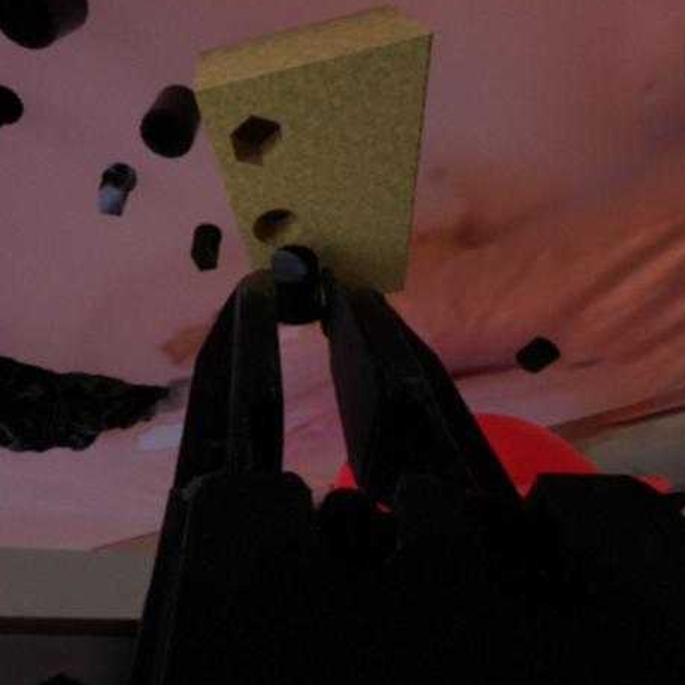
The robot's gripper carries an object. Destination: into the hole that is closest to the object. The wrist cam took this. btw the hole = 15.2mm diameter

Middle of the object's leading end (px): (293,253)
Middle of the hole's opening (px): (277,228)
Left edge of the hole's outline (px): (252,232)
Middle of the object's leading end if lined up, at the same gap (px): (279,242)
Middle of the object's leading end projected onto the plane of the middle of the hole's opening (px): (290,239)

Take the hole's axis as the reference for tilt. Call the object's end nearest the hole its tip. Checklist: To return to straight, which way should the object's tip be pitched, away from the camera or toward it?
The tip should be pitched 8° away from the camera.

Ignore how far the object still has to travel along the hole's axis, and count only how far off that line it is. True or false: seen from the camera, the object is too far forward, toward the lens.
False

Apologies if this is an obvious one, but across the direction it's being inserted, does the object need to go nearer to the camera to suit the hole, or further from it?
nearer

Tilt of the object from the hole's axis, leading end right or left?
Right
